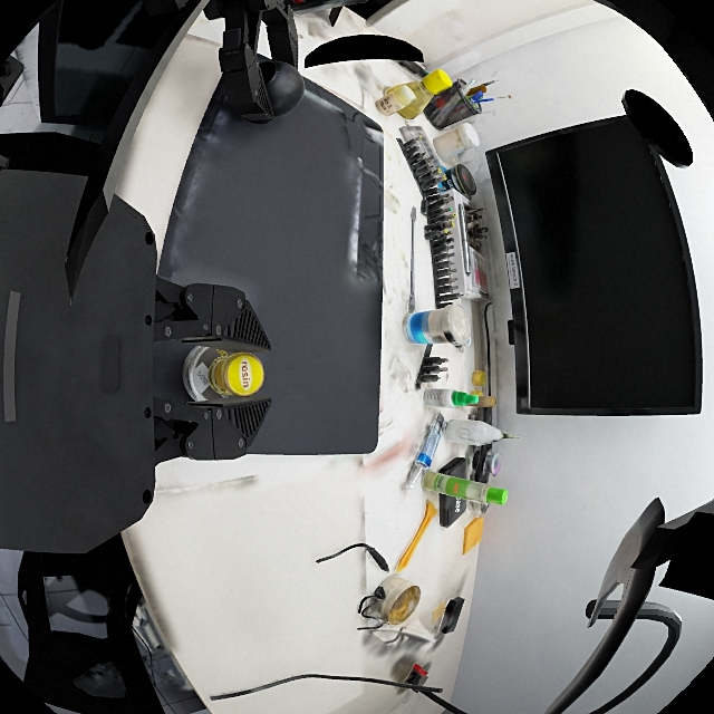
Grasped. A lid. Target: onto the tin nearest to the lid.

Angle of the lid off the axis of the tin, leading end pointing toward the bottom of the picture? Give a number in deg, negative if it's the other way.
1
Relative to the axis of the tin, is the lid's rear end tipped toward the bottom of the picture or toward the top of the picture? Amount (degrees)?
up, 1 degree
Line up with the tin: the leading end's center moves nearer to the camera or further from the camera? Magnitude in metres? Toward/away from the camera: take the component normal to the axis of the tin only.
further, 0.0002 m
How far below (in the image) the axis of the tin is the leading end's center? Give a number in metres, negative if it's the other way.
-0.0007
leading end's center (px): [241, 374]
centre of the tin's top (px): [230, 375]
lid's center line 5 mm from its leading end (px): [243, 374]
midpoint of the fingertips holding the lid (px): [252, 374]
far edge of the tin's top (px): [247, 375]
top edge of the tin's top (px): [230, 357]
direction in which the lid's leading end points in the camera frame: [-0.65, 0.06, 0.75]
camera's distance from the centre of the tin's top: 24.5 cm
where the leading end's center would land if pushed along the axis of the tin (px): [230, 374]
